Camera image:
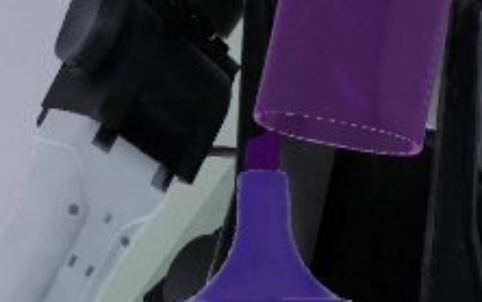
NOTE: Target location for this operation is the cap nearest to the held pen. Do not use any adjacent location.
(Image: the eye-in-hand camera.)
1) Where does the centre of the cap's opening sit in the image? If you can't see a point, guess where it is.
(336, 134)
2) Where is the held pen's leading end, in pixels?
(263, 130)
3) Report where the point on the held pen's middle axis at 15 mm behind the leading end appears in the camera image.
(264, 230)
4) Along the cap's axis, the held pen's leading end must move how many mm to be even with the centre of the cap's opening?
3.0 mm
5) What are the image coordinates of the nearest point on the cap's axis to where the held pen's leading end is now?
(332, 153)
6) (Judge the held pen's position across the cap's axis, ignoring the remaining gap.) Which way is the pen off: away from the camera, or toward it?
toward
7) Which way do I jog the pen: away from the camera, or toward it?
away
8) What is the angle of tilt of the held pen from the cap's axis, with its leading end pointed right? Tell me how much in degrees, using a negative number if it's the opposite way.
-12
